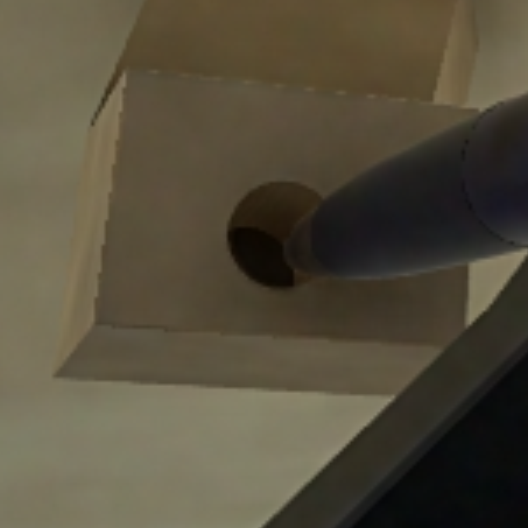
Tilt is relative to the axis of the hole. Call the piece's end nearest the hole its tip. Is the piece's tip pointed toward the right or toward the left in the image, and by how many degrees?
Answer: Toward the left, 9°

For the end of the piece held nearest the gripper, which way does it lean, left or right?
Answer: right

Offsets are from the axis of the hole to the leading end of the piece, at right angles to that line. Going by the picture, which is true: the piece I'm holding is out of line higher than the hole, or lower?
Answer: lower

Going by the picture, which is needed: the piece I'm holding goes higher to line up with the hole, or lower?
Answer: higher

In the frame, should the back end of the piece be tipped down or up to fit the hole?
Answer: up

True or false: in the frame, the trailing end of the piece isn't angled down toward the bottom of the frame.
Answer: False

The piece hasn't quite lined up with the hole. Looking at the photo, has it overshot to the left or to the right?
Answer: It has overshot to the right.
